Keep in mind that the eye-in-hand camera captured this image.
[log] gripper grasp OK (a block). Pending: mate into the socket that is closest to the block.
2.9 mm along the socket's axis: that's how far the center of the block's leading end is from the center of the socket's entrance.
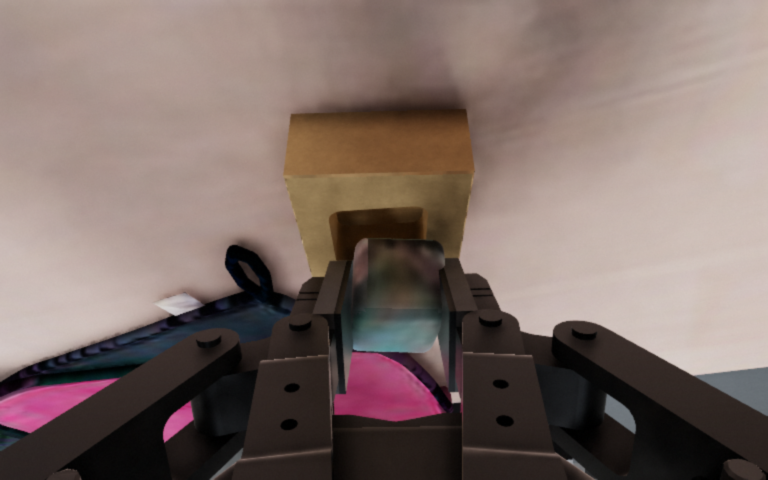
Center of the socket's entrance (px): (379, 237)
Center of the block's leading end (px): (394, 259)
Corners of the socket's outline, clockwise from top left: (325, 208), (428, 206), (424, 262), (336, 264)
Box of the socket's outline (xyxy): [325, 206, 428, 264]
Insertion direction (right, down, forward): [-0.01, -0.83, 0.55]
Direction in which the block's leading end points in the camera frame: [-0.01, -0.80, 0.60]
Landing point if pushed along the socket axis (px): (394, 251)
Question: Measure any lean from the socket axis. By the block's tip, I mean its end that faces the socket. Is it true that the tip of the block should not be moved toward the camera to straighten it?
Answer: No
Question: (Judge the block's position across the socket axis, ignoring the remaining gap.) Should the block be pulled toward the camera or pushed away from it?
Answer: pulled
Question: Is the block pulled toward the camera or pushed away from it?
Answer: pushed
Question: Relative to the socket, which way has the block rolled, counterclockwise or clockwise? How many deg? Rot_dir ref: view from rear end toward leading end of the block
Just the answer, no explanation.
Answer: Clockwise, 9°
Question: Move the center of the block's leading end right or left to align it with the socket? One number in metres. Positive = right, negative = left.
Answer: -0.0046
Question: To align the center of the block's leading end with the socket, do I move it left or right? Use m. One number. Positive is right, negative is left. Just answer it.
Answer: -0.0046
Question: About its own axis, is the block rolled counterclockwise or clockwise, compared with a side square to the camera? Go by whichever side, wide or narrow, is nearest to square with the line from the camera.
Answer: Clockwise
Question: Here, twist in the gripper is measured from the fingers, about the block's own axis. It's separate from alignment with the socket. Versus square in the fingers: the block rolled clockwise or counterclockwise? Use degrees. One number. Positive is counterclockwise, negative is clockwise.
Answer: -9
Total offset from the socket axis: 0.0091 m
